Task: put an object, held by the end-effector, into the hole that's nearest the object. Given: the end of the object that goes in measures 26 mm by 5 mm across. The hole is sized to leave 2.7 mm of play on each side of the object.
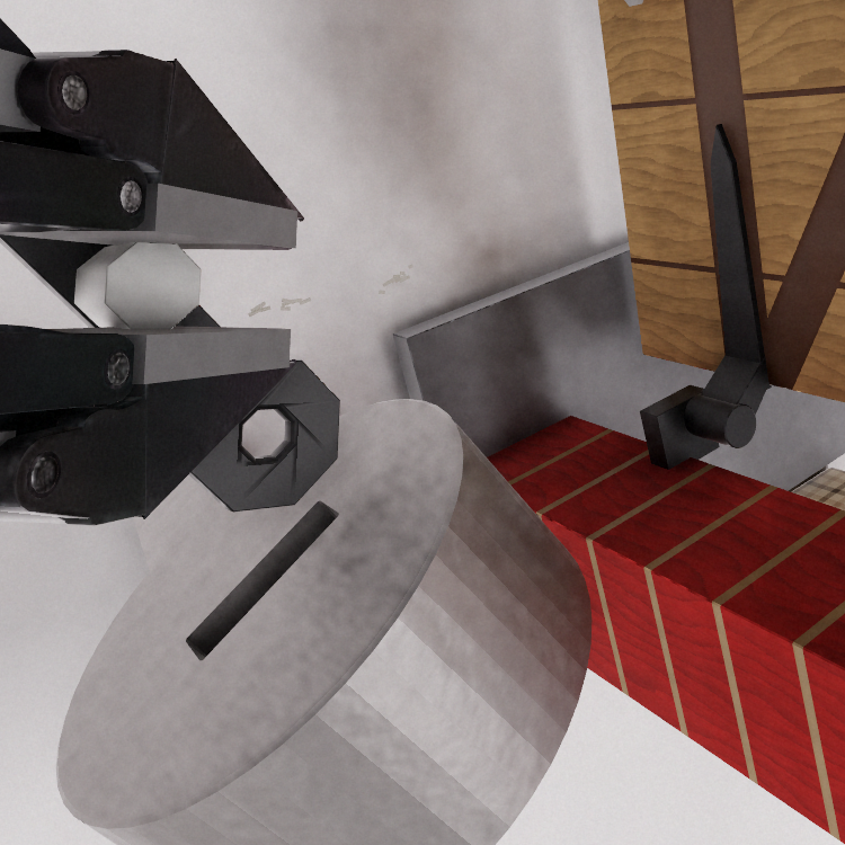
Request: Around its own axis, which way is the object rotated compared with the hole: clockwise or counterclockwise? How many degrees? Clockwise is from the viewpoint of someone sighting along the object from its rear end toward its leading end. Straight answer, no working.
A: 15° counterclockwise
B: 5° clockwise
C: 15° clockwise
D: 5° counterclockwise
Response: D
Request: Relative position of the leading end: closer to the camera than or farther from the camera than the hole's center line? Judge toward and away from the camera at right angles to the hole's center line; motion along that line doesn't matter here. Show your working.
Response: Leading end at (311, 479), hole at (263, 575)
Gap along the axis ≈ 6.0 mm
Pushed straight in, it lands at (332, 500)
Its miss has a component of 3.5 px farther from the camera
Scale that way ≈ 2.44 px/mm
Offset = 3.5 / 2.44 = 1.4 mm
Final answer: farther
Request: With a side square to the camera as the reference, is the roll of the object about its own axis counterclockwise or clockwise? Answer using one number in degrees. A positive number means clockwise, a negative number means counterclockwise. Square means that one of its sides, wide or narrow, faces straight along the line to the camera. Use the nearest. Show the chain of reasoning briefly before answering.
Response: Across its leading end, its midline runs from (284, 509) to (338, 451)
Square to the camera, that would run from (282, 508) to (340, 452)
So it's rolled about 9° counterclockwise
Final answer: -9
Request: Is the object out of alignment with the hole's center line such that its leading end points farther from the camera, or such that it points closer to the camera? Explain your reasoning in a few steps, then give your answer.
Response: If it were straight, the object would be seen about 65° from end-on
It's seen about 68° from end-on
Its rear end leans 68 - 65 = 3° farther from the camera, so its leading end points closer to the camera
Final answer: closer
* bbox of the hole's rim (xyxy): [184, 499, 340, 662]
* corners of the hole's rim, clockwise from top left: (319, 499), (340, 514), (200, 662), (184, 640)
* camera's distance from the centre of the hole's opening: 20.5 cm
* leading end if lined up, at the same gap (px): (241, 555)
